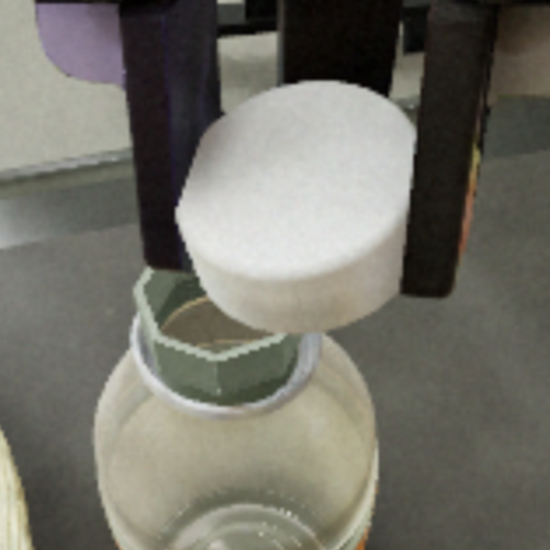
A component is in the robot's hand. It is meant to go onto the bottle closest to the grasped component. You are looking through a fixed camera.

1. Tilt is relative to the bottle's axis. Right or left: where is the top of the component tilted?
left
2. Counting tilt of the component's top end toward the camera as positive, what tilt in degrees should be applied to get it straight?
-4°
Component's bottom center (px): (307, 236)
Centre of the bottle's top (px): (221, 288)
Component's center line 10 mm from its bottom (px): (297, 191)
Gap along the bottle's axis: 13 mm
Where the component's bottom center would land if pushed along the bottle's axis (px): (303, 290)
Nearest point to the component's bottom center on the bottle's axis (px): (217, 234)
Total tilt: 11°
